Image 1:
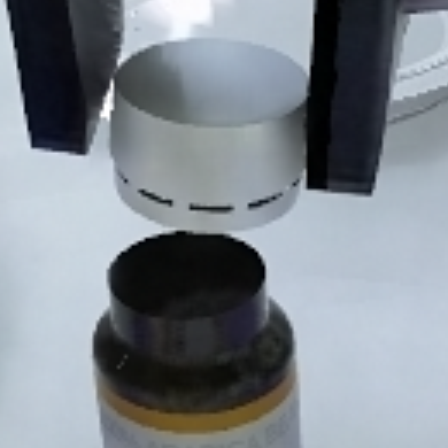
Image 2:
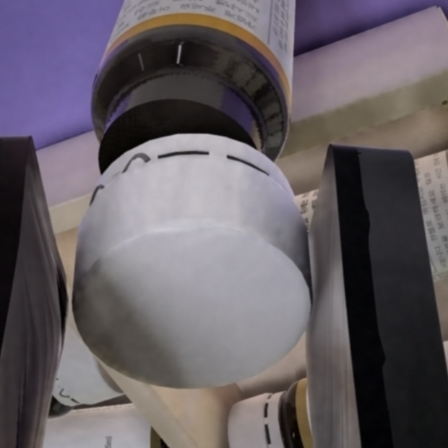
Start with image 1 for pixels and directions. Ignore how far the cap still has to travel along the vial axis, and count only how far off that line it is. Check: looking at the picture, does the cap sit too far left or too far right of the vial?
Too far right
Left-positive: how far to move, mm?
3.2 mm
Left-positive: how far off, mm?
-3.2 mm
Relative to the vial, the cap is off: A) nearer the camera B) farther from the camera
B
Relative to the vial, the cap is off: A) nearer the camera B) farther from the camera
B
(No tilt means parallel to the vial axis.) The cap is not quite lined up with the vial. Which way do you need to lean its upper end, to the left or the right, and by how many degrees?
To the left, 6.2°
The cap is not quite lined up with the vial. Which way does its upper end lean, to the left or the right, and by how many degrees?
To the right, 6.2°
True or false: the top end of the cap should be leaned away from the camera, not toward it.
True
